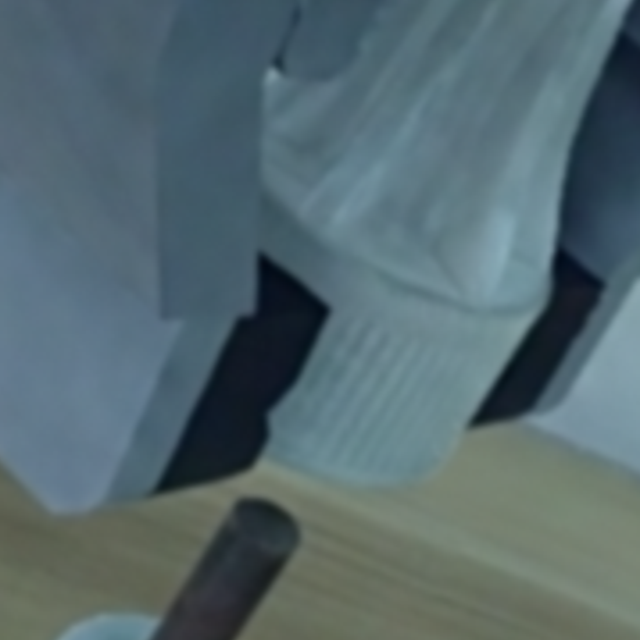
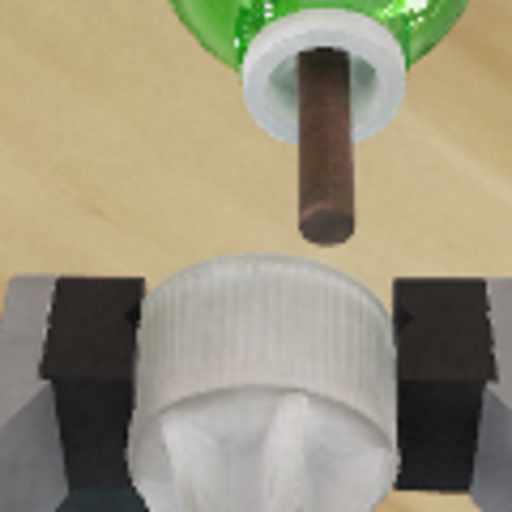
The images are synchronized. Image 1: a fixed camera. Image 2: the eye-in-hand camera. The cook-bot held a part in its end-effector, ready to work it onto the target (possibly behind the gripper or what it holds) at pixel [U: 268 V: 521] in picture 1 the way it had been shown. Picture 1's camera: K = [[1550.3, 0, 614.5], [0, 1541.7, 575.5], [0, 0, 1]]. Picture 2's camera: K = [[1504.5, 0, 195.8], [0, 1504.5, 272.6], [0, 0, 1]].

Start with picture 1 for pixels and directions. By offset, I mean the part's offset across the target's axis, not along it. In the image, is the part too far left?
Yes

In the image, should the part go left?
No

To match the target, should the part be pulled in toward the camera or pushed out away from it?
Pushed out

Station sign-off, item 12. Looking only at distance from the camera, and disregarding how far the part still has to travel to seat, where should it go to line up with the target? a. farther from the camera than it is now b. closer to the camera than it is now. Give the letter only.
a

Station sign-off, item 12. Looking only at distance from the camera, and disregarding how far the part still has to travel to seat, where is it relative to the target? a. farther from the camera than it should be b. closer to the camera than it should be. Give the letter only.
b
